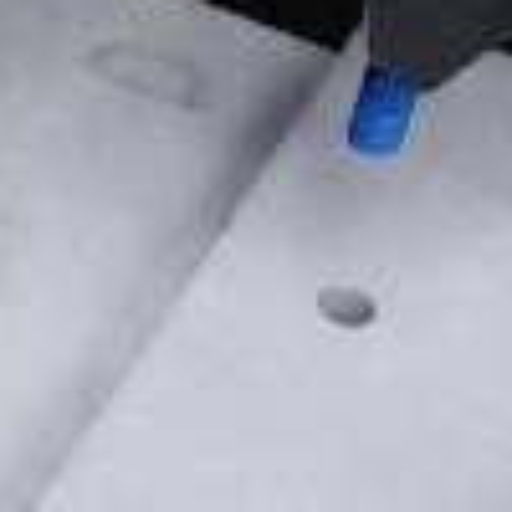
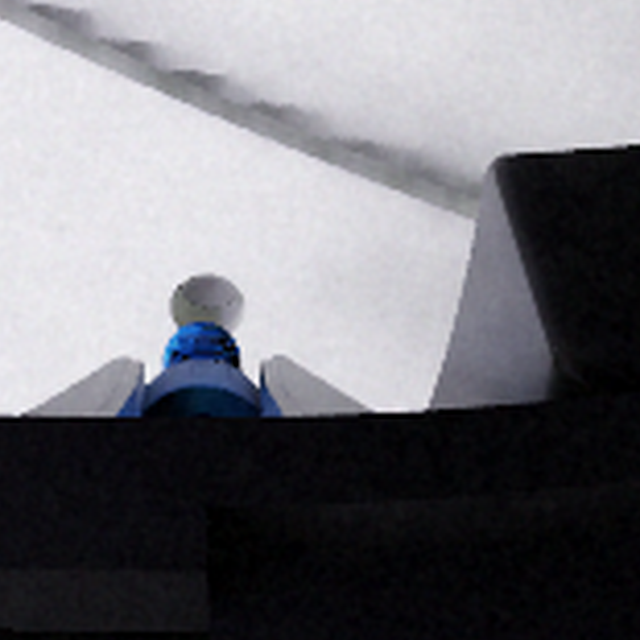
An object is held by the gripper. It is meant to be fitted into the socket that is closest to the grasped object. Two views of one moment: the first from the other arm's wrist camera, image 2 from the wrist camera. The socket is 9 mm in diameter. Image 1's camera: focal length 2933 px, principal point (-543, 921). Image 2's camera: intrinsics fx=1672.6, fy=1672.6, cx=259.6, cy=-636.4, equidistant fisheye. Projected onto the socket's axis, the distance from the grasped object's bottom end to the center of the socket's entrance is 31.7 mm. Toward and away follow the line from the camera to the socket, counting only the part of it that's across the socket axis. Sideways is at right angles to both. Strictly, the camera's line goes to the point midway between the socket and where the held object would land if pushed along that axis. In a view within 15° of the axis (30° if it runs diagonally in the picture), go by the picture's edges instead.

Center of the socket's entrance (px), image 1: (346, 305)
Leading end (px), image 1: (372, 140)
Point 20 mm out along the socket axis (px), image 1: (384, 205)
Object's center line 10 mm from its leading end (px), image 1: (390, 84)
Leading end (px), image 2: (202, 355)
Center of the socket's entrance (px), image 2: (208, 308)
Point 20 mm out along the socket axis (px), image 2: (205, 361)
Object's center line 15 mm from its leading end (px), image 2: (201, 400)
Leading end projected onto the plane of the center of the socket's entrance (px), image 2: (206, 271)
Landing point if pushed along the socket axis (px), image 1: (314, 302)
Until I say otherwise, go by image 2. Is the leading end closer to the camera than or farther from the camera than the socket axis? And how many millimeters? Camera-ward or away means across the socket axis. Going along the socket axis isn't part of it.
Closer, 5.1 mm
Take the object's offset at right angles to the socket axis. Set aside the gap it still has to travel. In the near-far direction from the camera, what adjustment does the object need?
Move it farther from the camera.
